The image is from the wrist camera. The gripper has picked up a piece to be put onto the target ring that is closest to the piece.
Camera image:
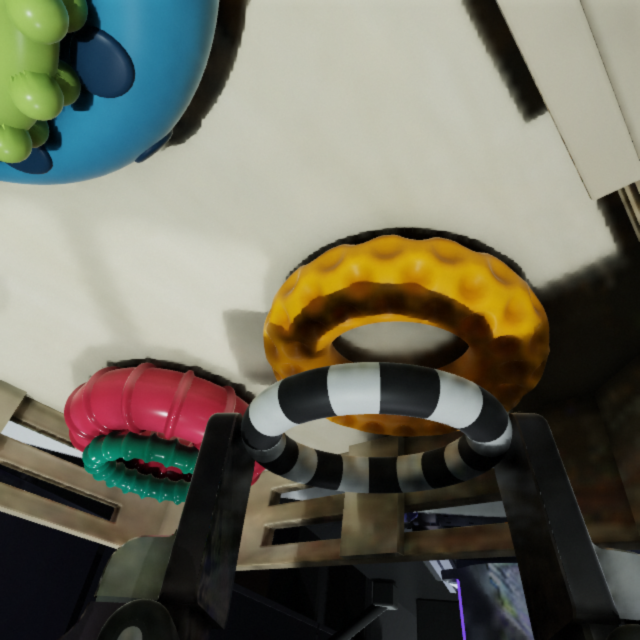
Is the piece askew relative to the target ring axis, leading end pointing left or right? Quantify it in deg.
left, 4.5°
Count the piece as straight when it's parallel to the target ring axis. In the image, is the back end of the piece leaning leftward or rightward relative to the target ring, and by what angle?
Rightward, 4.5°
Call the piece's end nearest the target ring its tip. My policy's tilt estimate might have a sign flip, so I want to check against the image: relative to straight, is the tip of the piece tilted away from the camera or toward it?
The tip is tilted toward the camera.
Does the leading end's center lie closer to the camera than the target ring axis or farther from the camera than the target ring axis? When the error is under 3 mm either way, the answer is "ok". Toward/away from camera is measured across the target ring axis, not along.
closer
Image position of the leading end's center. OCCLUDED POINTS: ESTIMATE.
(371, 420)
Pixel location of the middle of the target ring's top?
(398, 381)
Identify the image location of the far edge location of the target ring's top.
(394, 438)
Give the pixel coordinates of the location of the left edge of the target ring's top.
(276, 374)
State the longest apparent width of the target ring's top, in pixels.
259 px
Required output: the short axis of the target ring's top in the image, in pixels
145 px
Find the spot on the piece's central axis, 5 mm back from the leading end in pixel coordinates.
(371, 440)
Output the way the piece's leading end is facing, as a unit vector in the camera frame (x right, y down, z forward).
[0.04, -0.80, 0.59]
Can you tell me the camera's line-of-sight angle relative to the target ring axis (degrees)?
56.6°
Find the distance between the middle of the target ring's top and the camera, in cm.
14.0 cm
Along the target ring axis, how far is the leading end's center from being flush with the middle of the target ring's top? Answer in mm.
25.3 mm
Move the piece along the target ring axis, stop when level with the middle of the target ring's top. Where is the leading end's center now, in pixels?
(376, 337)
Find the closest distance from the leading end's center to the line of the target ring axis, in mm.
22.1 mm
